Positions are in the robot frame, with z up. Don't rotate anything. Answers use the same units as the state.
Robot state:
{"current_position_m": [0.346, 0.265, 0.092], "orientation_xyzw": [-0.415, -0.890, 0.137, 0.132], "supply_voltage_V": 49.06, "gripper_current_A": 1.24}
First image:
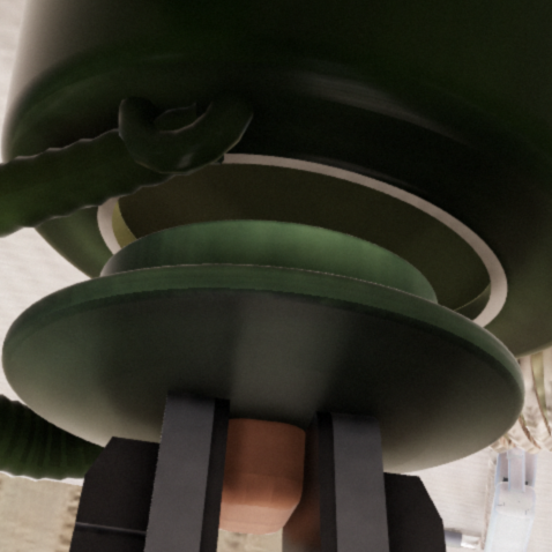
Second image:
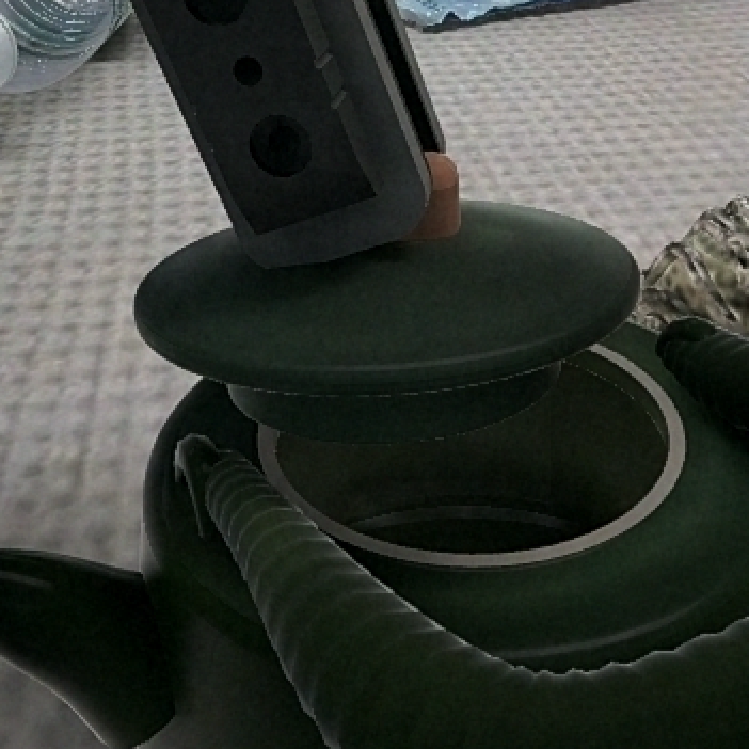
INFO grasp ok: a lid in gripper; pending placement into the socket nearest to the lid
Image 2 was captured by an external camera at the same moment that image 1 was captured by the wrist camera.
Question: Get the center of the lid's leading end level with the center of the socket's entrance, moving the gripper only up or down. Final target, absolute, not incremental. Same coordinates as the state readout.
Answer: [0.346, 0.265, 0.082]
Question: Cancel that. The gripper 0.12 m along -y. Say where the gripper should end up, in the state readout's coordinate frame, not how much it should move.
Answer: [0.346, 0.145, 0.092]
